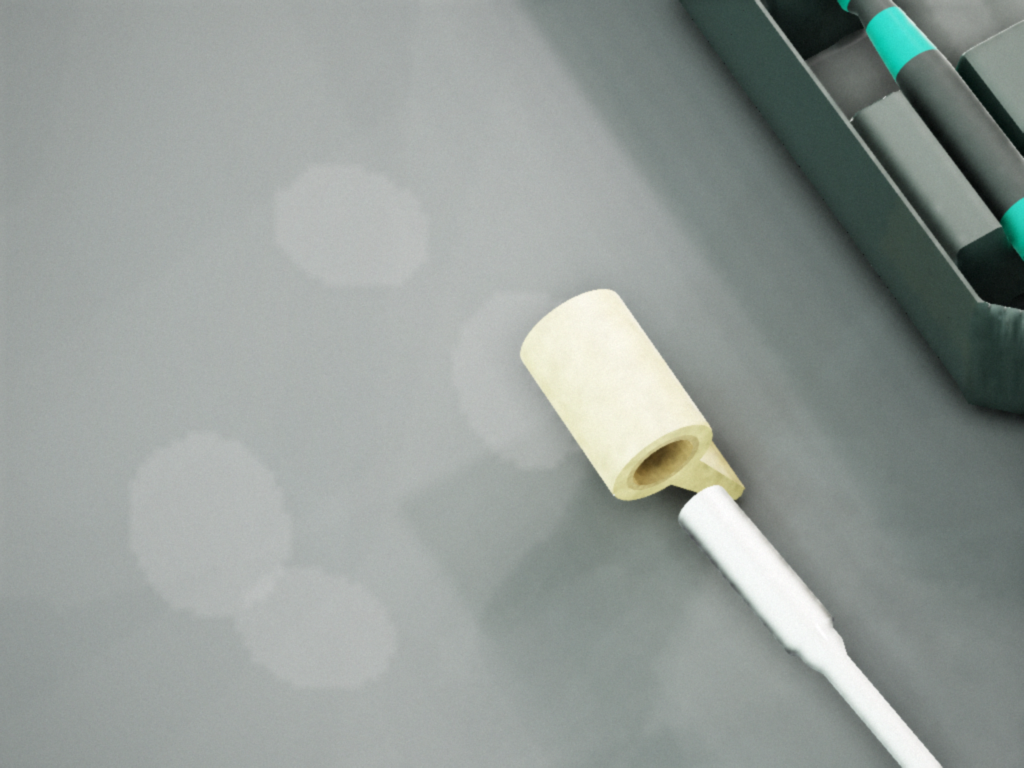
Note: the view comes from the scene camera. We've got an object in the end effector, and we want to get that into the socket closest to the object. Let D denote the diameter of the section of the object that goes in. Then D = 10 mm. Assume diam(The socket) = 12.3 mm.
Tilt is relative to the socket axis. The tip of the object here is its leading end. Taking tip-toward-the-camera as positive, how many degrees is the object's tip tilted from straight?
-2 degrees
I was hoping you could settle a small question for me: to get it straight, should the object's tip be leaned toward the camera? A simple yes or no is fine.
Yes
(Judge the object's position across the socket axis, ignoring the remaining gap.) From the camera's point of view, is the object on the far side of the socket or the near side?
The far side
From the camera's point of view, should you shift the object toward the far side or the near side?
The near side
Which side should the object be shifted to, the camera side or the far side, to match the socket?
The camera side, 2.4 mm.
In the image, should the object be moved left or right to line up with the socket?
Left
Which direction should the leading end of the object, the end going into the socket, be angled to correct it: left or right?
right
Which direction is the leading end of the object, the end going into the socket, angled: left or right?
left
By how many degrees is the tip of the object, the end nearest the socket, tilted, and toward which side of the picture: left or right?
5° to the left
